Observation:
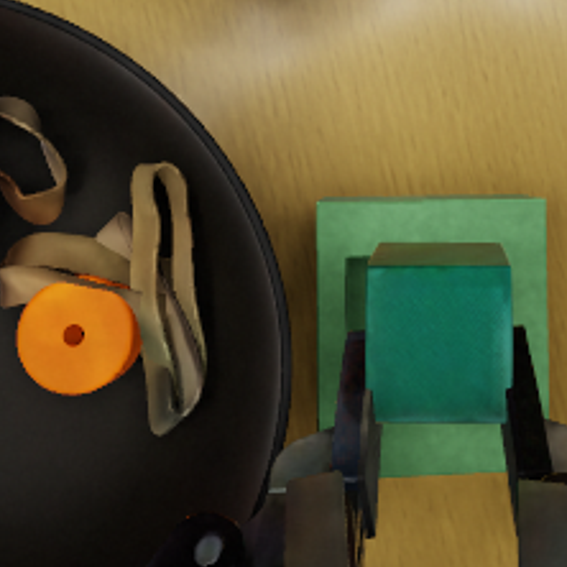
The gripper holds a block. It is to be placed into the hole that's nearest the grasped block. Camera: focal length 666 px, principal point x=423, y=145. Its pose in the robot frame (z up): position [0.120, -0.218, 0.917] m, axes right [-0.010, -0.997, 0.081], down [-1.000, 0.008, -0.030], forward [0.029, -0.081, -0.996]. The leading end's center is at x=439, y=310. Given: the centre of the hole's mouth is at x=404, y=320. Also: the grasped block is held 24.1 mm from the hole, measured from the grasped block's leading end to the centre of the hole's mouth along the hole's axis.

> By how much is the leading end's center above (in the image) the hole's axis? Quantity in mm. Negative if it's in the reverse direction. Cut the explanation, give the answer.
+8
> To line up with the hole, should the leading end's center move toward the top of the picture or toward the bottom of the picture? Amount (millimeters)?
Down, 8 mm
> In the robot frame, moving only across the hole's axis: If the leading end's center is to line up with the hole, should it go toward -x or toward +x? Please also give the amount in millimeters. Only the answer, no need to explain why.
-x, 8 mm
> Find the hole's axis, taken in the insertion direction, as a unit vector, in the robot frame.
[0.00, 0.00, -1.00]
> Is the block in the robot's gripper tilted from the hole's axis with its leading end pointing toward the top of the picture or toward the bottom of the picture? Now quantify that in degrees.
Up, 5.5 degrees
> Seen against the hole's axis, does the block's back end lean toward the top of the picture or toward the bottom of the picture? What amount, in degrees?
Down, 5.5 degrees
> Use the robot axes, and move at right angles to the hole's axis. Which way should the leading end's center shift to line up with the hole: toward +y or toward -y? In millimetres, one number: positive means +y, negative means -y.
+8
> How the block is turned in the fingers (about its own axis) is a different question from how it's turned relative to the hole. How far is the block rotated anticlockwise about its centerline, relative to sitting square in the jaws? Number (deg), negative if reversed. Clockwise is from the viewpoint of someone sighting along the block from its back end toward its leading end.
-2.8
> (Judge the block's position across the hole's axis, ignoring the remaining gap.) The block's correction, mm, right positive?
-8 mm
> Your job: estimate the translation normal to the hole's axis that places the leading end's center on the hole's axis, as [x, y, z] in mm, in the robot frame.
[-7.8, 7.6, 0.0]
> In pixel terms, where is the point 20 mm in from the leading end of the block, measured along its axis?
x=437, y=339
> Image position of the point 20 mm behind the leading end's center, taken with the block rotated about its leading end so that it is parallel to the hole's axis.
x=449, y=330
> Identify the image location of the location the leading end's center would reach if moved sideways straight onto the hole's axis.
x=409, y=343
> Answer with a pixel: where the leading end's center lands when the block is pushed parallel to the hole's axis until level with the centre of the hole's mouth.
x=430, y=291
